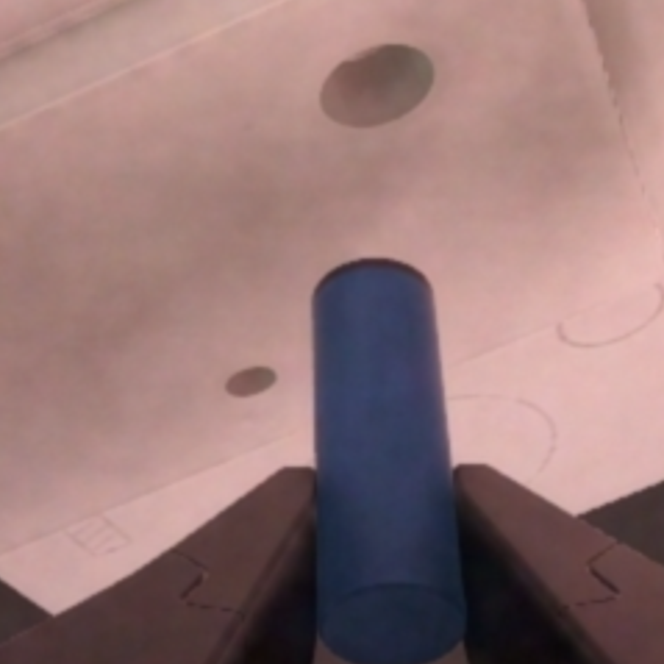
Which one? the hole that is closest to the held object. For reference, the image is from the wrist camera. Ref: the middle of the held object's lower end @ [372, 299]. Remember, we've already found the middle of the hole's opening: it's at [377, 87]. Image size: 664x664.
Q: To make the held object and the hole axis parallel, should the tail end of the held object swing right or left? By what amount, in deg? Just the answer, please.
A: right, 10°

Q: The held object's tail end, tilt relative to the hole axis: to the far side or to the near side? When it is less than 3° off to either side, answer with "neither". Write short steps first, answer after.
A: If it were straight, the held object would be seen about 57° from end-on
It's seen about 45° from end-on
Its tail end leans 57 - 45 = 12° to the near side, so its leading end points to the far side
Answer: near side
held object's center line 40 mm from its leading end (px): [389, 557]
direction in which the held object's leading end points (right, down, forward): [-0.01, -0.64, 0.77]
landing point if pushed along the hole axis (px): [310, 116]
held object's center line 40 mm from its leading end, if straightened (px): [468, 578]
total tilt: 16°
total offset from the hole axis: 10.5 mm
